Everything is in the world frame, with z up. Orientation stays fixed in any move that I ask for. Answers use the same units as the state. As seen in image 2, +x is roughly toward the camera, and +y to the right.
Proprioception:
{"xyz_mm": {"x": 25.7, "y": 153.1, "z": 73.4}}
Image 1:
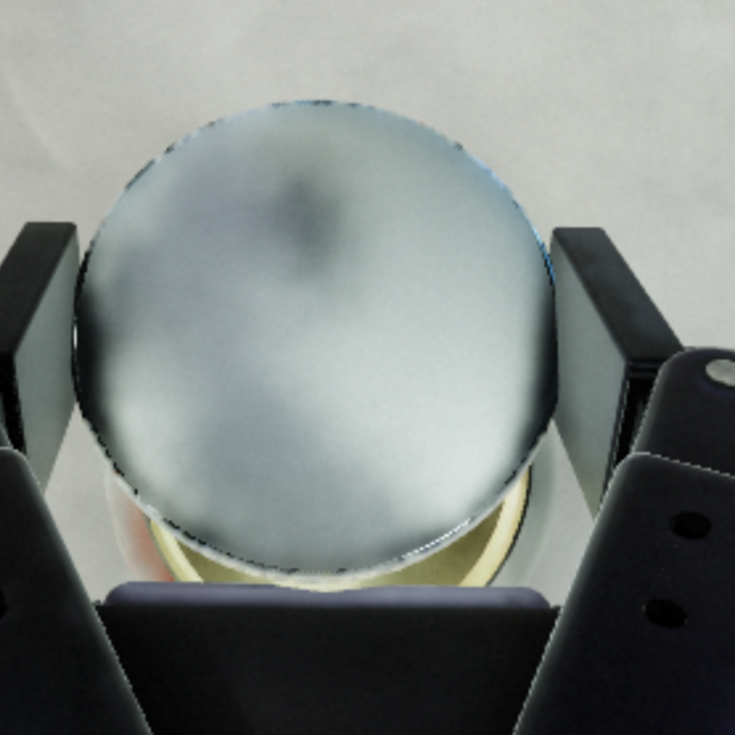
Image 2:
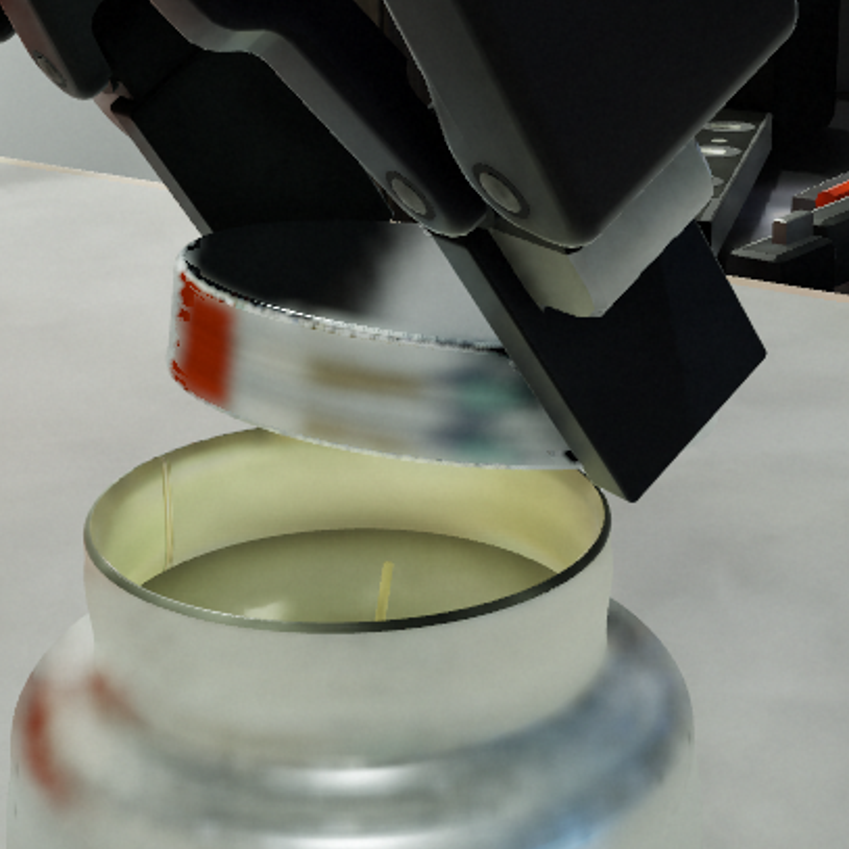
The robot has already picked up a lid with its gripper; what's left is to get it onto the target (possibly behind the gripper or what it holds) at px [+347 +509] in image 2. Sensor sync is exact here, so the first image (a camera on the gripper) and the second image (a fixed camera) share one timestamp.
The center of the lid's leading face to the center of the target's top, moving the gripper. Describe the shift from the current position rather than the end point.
{"x": 8.8, "y": -12.3, "z": -11.3}
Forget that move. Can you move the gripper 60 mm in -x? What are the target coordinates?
{"x": -34.3, "y": 153.1, "z": 73.4}
